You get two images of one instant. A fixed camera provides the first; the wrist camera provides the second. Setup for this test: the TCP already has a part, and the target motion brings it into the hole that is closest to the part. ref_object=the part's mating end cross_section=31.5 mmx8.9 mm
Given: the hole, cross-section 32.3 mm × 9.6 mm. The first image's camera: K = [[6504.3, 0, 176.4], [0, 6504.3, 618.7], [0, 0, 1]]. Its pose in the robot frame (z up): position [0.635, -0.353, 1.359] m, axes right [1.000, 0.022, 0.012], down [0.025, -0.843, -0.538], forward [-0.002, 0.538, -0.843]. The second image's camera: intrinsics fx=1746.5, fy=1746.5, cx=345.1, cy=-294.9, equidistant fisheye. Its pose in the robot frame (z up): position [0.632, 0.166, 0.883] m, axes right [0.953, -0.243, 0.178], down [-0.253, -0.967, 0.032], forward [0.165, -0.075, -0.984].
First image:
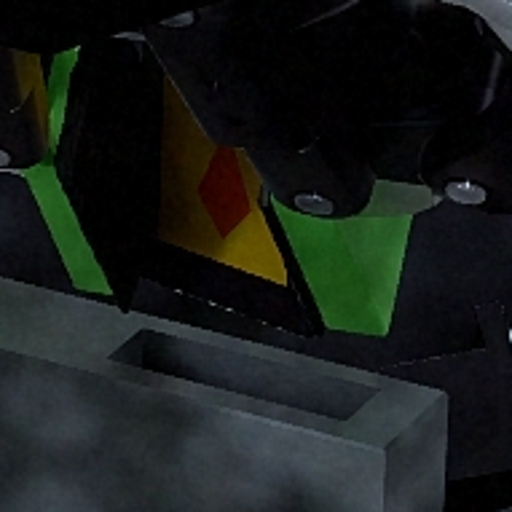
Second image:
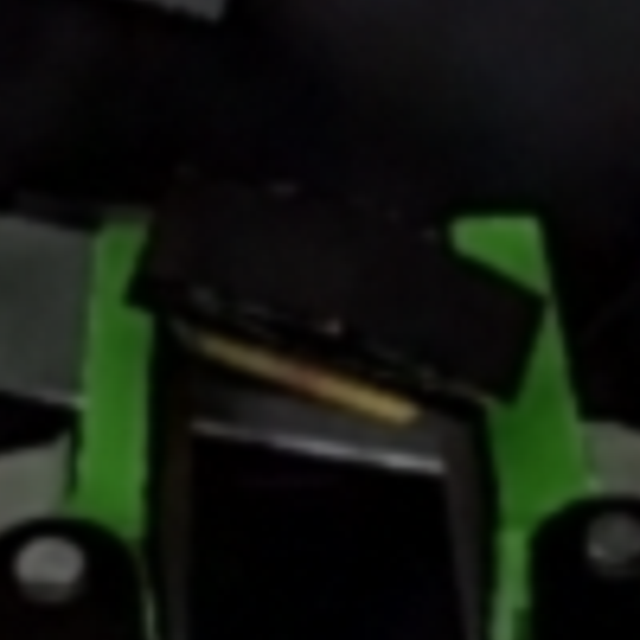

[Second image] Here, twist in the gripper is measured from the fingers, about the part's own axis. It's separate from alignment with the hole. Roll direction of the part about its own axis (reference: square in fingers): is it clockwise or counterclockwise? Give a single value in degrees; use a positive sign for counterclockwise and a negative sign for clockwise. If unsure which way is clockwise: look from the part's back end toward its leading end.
-22

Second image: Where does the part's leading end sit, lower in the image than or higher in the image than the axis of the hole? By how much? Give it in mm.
lower, 0.2 mm

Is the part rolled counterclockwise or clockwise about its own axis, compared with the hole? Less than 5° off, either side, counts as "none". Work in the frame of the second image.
clockwise

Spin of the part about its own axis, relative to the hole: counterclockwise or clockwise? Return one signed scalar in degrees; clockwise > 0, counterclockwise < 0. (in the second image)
10

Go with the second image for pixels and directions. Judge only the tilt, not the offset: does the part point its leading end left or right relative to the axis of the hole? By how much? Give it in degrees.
left, 1°

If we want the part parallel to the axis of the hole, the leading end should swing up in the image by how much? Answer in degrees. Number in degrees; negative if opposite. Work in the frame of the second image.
1

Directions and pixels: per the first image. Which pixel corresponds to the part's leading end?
(240, 297)

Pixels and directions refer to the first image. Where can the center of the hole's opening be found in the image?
(242, 373)

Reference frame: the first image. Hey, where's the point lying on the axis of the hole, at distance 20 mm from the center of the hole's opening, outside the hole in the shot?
(247, 223)

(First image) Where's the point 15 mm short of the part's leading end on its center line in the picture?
(245, 182)

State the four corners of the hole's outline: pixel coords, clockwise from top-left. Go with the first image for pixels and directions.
(105, 358), (142, 327), (381, 389), (345, 421)

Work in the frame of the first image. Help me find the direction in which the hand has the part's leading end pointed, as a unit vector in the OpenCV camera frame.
[-0.03, 0.87, 0.48]

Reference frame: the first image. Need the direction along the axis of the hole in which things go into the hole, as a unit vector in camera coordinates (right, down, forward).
[-0.02, 0.87, 0.49]

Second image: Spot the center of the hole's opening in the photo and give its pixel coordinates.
(318, 356)

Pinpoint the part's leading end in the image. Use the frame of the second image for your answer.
(315, 351)

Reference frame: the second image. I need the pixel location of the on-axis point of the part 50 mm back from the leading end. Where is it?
(342, 293)

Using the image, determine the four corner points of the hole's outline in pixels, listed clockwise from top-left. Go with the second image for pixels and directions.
(169, 282), (483, 336), (468, 427), (152, 373)

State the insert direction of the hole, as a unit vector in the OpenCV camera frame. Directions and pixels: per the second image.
[-0.04, 0.43, 0.90]

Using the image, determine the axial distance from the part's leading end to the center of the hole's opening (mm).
10.3 mm

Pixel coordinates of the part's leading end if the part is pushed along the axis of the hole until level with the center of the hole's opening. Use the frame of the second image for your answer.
(313, 358)

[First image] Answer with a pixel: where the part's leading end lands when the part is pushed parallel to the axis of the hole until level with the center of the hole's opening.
(238, 374)
